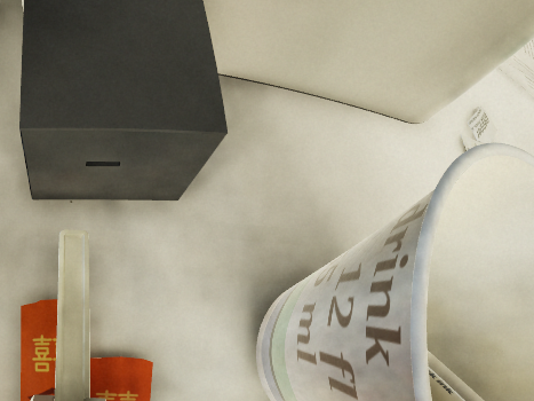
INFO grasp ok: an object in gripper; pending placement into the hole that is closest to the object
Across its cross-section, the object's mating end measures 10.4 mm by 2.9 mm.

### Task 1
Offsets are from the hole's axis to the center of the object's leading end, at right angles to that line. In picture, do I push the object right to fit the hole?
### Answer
Yes
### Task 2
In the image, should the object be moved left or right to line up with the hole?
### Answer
Right
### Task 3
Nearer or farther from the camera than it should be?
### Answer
farther
